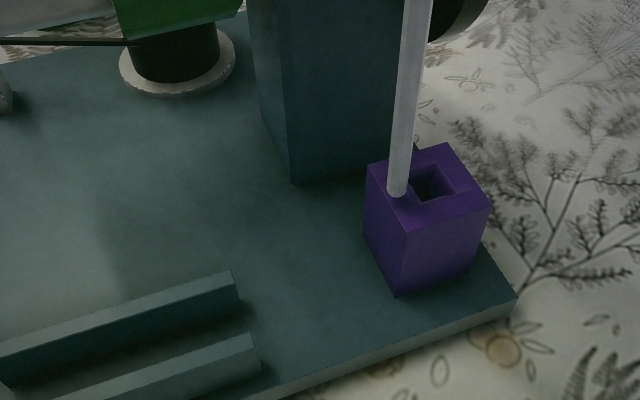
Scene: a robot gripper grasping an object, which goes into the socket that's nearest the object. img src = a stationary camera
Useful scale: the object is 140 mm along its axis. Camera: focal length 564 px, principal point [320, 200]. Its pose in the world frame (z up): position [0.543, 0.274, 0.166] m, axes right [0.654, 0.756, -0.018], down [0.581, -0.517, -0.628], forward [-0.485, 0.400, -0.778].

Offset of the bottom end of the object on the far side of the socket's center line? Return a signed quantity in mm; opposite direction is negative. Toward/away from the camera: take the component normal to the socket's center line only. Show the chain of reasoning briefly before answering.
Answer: Bottom at [396, 193], socket at [428, 184]
Gap along the axis ≈ 2.7 mm
Pushed straight in, it lands at [395, 200]
Its miss has a component of 21.3 px nearer to the camera
Scale that way ≈ 2.77 px/mm
Offset = 21.3 / 2.77 = 7.7 mm
Final answer: -7.7
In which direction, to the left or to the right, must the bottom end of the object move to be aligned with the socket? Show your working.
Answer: Bottom at [396, 193], socket at [428, 184]
Gap along the axis ≈ 2.7 mm
Pushed straight in, it lands at [395, 200]
Its miss has a component of 29.9 px to the left
Scale that way ≈ 3.68 px/mm
Offset = 29.9 / 3.68 = 8.1 mm
Final answer: Right
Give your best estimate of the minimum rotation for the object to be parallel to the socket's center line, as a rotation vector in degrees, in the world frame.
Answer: [0, 1, 0]
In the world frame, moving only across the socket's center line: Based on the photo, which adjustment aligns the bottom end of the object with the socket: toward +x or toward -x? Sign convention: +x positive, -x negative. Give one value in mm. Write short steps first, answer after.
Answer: Move to the right ≈ 8.1 mm, along [0.81, 0.59, 0.00]
Move further from the camera ≈ 7.7 mm, along [-0.59, 0.81, 0.00]
x: 8.1 × 0.81 + 7.7 × -0.59 = 2.0 mm
Final answer: 2.0
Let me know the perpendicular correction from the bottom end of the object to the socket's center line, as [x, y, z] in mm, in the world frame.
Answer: [2.1, 11.0, 0.0]
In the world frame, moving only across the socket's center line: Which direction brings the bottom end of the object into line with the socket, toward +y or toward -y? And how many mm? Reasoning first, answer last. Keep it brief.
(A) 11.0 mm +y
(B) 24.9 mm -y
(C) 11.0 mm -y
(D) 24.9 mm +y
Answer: Move to the right ≈ 8.1 mm, along [0.81, 0.59, 0.00]
Move further from the camera ≈ 7.7 mm, along [-0.59, 0.81, 0.00]
y: 8.1 × 0.59 + 7.7 × 0.81 = 11.0 mm
Final answer: A
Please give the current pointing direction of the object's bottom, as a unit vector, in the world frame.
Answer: [0.01, 0.00, -1.00]
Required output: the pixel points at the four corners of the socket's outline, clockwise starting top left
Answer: [401, 175], [436, 164], [456, 192], [419, 204]
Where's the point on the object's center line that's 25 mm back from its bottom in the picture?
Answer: [404, 125]
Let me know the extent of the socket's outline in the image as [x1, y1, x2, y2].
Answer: [401, 164, 456, 204]
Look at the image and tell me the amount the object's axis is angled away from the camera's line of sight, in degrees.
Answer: 40
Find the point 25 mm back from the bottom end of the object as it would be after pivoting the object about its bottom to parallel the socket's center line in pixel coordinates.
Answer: [405, 125]
